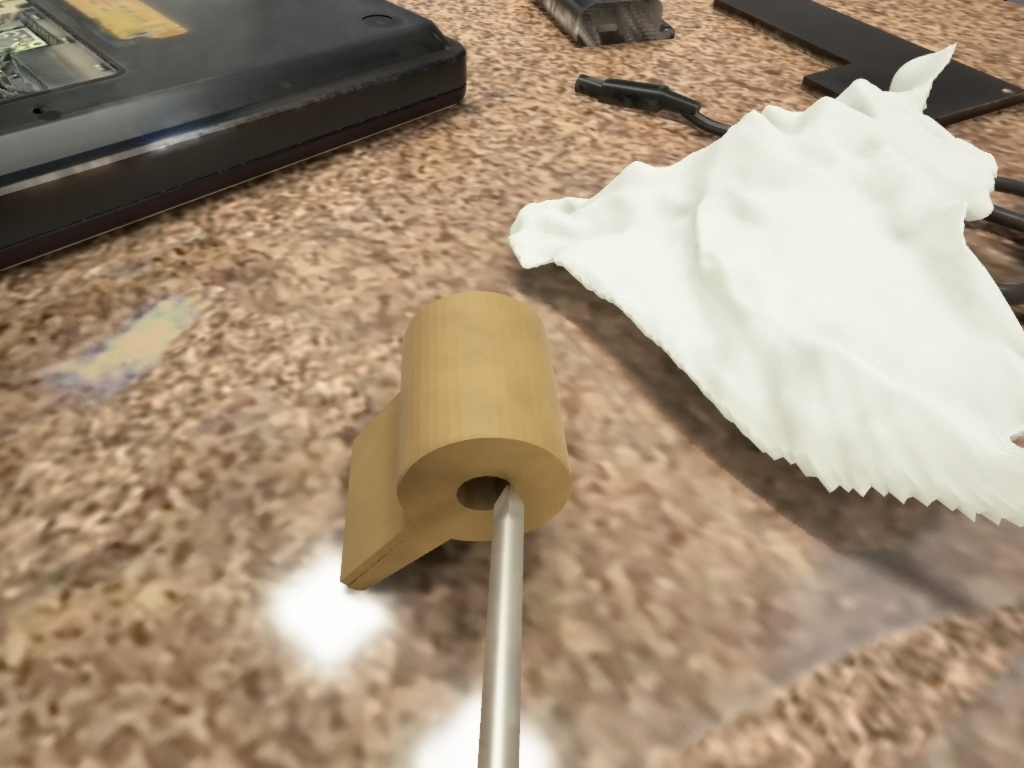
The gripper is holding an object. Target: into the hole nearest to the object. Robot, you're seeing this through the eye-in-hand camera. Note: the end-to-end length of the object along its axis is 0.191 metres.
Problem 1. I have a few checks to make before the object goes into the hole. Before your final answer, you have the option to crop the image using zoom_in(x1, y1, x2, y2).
zoom_in(340, 390, 640, 690)
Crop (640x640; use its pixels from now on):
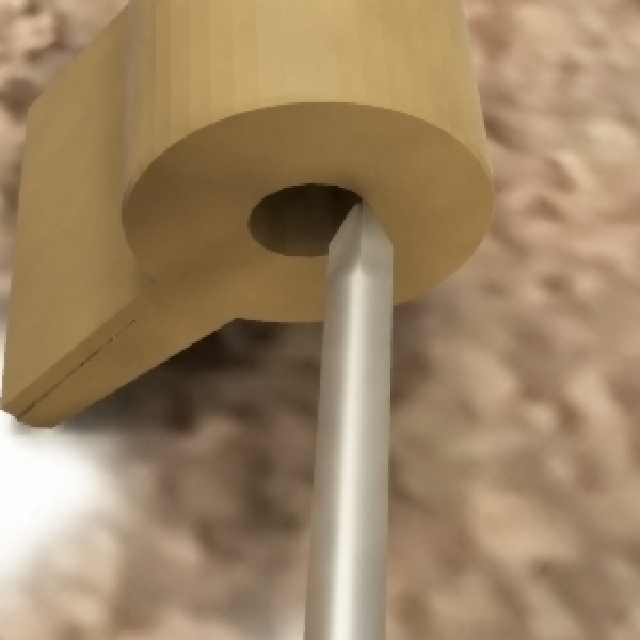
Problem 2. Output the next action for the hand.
Tilt the object's back end 6° to the right and 9° away from the viewer, pivoting on its leading end. Shift the object 0.0044 m to the left and 0.0036 m away from the viewer. Then slide it straight in.
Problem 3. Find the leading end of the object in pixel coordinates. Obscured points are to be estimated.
(362, 205)
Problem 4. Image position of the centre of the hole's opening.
(310, 221)
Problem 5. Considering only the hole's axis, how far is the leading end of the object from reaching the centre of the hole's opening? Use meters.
0.0015 m
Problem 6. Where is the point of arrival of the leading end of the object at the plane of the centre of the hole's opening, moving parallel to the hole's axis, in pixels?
(361, 190)
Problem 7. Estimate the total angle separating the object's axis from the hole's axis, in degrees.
10
